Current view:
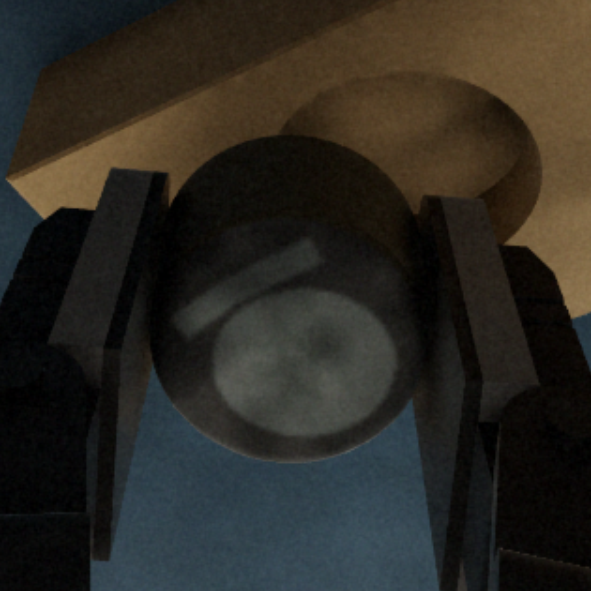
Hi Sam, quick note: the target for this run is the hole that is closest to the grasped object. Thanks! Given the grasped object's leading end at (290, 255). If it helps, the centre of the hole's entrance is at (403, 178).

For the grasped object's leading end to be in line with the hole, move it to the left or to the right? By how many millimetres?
14 mm right

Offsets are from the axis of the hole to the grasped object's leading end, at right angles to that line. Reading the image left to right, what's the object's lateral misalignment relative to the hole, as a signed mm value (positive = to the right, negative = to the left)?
-14 mm

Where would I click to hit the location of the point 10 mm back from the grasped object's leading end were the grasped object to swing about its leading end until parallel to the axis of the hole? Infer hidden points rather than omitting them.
(286, 325)

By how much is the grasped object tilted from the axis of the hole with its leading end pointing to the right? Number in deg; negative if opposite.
-1.4

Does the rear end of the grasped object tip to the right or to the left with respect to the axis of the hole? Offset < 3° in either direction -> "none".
none

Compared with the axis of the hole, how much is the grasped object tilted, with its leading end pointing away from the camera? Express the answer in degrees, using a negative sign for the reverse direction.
16.9

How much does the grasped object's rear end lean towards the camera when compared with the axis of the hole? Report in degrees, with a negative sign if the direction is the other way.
16.9

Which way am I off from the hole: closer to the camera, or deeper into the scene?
Closer to the camera.

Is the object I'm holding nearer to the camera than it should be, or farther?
It's nearer than it should be.

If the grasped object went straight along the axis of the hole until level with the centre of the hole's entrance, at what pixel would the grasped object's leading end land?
(294, 167)

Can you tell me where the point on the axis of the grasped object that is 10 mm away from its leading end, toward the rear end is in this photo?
(288, 303)
